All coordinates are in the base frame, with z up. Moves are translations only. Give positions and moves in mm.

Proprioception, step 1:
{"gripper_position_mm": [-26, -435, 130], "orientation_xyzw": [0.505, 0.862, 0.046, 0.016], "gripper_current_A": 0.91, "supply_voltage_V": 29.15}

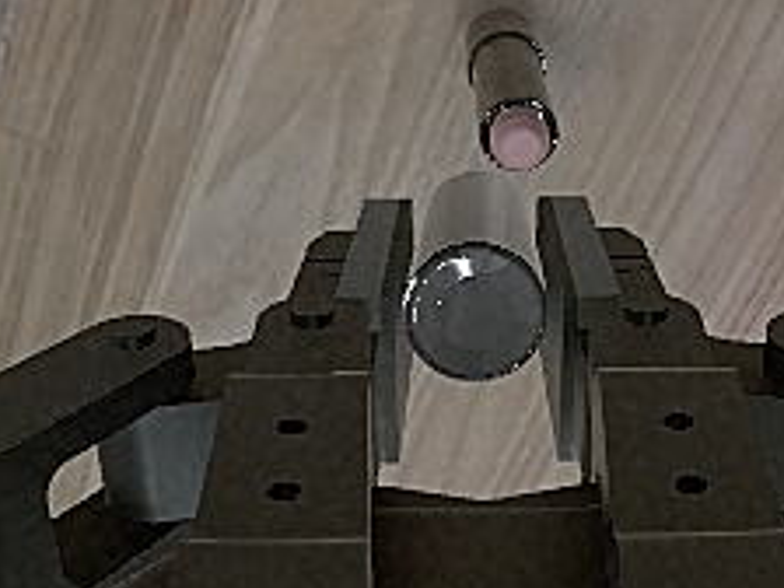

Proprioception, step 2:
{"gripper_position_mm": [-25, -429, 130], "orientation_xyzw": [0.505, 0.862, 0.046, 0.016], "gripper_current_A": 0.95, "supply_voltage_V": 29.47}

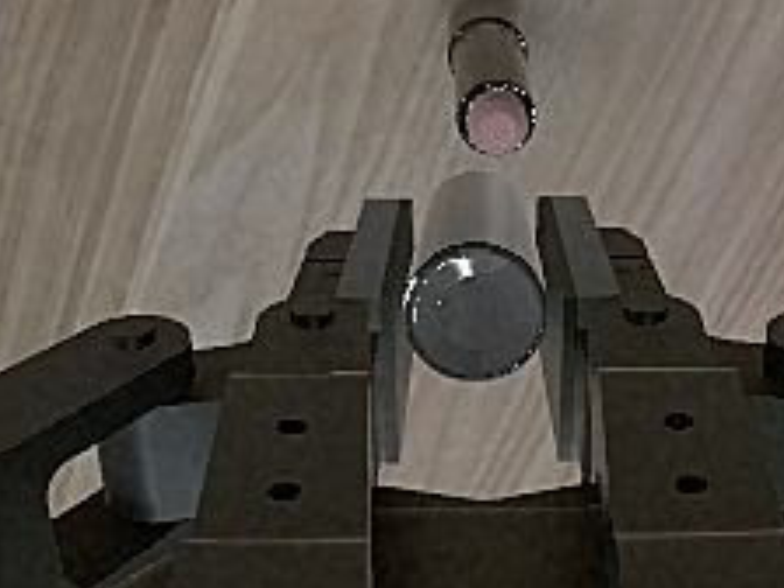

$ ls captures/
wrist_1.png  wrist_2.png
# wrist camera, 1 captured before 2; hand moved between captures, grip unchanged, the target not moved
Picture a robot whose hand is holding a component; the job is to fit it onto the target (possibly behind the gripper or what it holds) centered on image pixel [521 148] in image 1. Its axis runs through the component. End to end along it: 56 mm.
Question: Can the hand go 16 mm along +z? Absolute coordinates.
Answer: [-25, -429, 146]
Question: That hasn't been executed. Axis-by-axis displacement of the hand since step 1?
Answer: [1, 6, 0]
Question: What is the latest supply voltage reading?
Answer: 29.47 V
